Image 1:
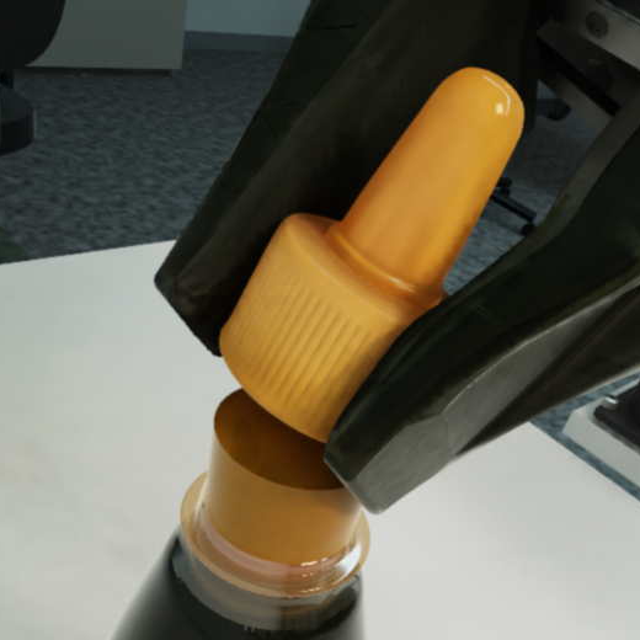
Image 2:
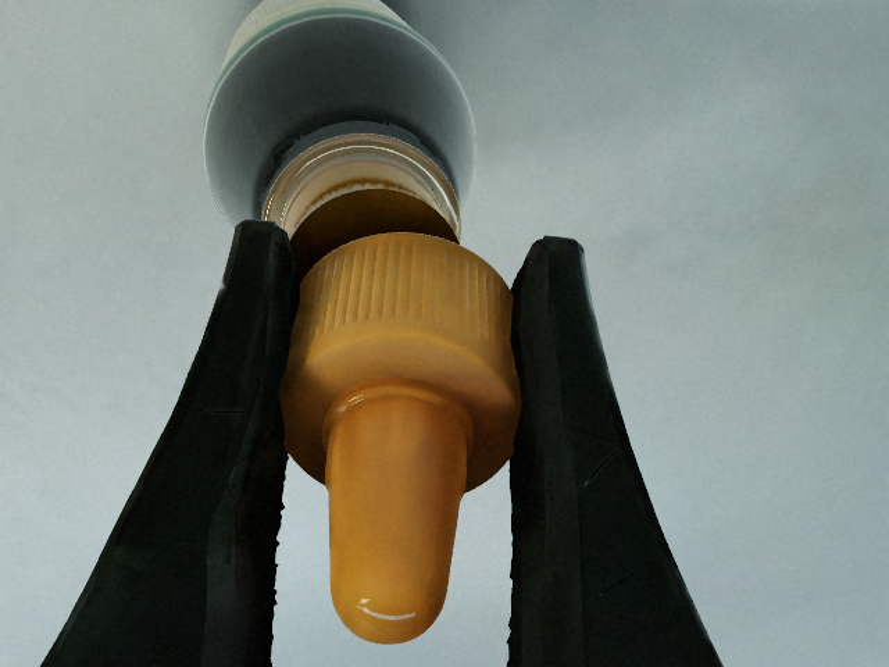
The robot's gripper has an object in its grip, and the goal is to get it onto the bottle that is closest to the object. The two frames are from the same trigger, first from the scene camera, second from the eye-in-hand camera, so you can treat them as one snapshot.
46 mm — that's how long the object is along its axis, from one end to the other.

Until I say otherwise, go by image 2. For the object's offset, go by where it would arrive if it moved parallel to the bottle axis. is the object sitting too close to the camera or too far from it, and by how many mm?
too far from the camera, 6.1 mm

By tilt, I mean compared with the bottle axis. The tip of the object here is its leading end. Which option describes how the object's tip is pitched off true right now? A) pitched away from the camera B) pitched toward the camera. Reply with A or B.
B

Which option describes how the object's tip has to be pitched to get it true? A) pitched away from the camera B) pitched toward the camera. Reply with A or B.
A

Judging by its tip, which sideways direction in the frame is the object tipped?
Right

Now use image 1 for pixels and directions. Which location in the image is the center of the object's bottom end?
(312, 382)

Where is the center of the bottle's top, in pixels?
(299, 431)

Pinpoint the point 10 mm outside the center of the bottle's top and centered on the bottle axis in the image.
(314, 374)

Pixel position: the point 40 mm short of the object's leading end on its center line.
(469, 128)

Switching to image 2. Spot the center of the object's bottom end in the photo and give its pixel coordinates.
(405, 326)

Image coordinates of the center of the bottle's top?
(374, 278)

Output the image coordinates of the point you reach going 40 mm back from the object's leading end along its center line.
(389, 575)

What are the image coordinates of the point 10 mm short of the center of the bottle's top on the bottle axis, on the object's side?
(382, 307)

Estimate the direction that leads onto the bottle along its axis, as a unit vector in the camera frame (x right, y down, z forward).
[-0.17, -0.43, 0.89]

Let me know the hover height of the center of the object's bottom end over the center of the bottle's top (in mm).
4.5 mm

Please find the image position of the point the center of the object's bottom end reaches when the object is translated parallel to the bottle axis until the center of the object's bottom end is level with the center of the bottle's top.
(401, 312)

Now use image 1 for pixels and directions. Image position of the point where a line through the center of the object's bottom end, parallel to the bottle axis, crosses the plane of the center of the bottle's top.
(306, 406)
